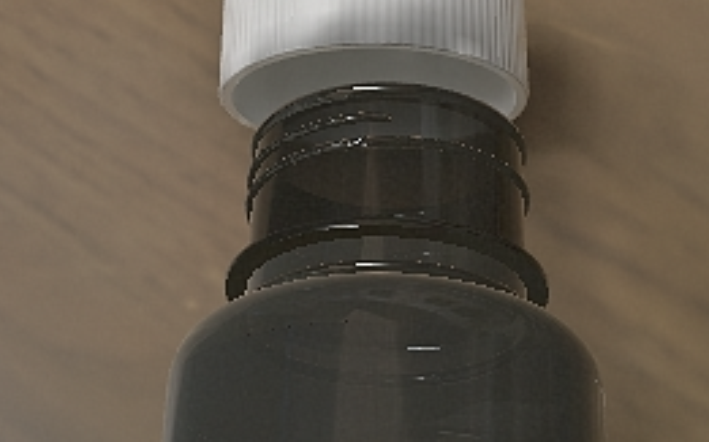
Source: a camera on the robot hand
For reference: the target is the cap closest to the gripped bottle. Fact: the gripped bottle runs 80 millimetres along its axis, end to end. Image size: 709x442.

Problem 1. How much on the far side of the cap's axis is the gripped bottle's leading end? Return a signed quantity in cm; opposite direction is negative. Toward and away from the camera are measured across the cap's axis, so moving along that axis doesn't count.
0.16

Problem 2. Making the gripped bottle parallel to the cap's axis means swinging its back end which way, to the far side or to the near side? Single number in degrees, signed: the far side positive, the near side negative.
10

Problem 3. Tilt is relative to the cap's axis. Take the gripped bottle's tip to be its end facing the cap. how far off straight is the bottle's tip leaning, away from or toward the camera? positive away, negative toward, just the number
+10°

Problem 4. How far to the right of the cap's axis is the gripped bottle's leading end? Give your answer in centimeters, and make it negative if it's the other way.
0.18

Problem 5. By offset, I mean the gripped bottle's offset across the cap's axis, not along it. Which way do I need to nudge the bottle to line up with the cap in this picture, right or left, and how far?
Left, 1.8 mm

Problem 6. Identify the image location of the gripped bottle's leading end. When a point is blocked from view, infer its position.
[388, 149]

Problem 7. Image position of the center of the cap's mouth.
[373, 101]

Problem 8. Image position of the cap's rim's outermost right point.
[516, 101]

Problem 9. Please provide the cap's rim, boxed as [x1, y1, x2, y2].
[234, 47, 516, 147]

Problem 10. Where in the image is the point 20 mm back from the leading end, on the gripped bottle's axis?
[386, 307]

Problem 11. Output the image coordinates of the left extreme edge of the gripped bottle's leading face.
[251, 147]

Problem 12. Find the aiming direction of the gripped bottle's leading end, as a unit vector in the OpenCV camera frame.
[0.03, -0.82, 0.57]

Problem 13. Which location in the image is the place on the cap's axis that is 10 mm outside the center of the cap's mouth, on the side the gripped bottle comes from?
[373, 181]

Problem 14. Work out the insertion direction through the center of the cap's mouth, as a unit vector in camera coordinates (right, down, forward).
[0.01, -0.91, 0.41]

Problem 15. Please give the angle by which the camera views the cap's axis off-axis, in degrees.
69

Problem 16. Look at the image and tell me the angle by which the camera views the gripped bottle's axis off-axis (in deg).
61

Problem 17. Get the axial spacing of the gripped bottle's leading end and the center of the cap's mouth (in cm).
0.55

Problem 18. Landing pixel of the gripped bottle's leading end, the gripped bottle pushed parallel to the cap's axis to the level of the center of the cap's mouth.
[388, 106]
